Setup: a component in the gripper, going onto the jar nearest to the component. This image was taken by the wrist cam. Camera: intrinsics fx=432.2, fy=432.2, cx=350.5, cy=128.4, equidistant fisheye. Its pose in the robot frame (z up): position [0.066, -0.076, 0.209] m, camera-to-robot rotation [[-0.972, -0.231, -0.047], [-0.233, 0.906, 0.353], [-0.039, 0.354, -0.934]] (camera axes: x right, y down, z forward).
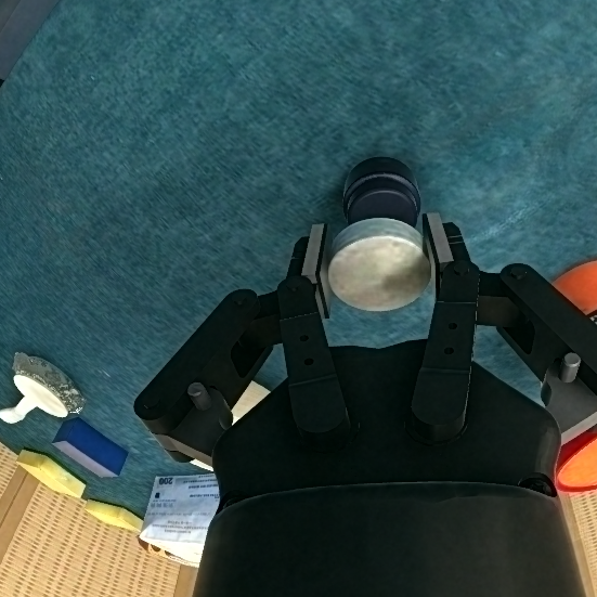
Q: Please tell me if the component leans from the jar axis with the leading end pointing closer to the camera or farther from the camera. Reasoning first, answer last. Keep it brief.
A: Leading end at [378, 256]
10 mm back along its center line: [379, 273]
If it were straight, that would be at [378, 272]
The difference has a component of 1.1 px farther from the camera
At about 1.96 px/mm, that's 1.1 / 1.96 = 0.6 mm
Its back end leans asin(0.6 / 10) = 3° that way, so its leading end points closer to the camera
So: closer
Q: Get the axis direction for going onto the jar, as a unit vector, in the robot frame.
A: [0.00, 0.00, -1.00]
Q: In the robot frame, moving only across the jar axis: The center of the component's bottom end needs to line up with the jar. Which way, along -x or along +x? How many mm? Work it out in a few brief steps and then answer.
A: Move right ≈ 2.3 mm, along [-0.96, -0.29, 0.00]
Move farther from the camera ≈ 5.6 mm, along [-0.29, 0.96, 0.00]
x: 2.3 × -0.96 + 5.6 × -0.29 = -3.8 mm
So: -x, 3.8 mm
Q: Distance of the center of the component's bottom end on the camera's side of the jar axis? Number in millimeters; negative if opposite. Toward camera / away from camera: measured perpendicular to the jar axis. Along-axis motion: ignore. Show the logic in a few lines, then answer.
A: Leading end at [378, 256], jar at [382, 220]
Gap along the axis ≈ 35.8 mm
Pushed straight on, it lands at [377, 210]
Its miss has a component of 9.8 px closer to the camera
Scale that way ≈ 1.76 px/mm
Offset = 9.8 / 1.76 = 5.6 mm
So: 5.6
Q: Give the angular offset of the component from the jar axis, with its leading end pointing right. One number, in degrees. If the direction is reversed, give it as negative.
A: -1
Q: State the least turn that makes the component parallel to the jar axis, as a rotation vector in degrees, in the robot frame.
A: [3, 2, 0]
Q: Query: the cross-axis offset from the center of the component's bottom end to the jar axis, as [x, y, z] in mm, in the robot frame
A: [-3.8, 4.6, 0.0]
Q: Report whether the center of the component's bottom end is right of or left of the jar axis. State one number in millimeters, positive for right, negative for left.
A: -2.3
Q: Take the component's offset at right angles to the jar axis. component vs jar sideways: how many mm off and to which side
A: 2.3 mm, left
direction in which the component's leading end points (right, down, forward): [0.02, -0.41, 0.91]
